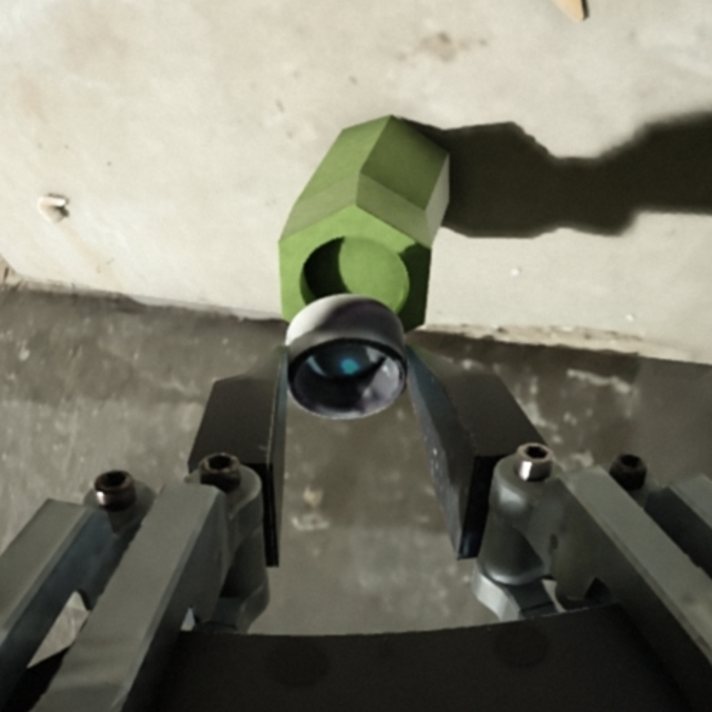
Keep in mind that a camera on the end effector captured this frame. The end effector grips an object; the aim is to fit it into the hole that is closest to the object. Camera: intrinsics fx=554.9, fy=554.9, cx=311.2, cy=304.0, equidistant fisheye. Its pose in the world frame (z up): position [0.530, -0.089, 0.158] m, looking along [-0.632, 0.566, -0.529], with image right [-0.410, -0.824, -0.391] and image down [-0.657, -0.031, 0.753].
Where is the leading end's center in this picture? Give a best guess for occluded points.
(344, 336)
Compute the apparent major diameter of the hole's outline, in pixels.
109
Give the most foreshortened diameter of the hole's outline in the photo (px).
95
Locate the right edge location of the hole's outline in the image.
(408, 291)
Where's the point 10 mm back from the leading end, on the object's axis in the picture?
(347, 365)
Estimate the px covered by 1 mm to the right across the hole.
3.6
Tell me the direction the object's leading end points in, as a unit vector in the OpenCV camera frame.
[-0.01, -0.67, 0.74]
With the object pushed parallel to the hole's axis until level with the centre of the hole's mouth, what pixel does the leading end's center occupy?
(348, 301)
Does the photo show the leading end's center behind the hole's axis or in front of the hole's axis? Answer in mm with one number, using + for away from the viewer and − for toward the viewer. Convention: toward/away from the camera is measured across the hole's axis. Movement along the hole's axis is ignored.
5.1
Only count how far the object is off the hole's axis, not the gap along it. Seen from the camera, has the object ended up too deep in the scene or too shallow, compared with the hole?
Too deep
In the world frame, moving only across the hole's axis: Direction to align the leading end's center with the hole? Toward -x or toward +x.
+x
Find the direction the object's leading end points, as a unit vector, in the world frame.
[-0.03, 0.45, -0.89]
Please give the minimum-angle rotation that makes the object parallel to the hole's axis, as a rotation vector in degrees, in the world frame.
[-2, 11, 6]
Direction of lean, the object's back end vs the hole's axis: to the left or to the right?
right
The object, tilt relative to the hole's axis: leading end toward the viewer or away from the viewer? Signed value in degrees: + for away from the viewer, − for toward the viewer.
-11
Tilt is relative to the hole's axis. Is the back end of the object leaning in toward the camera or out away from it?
away
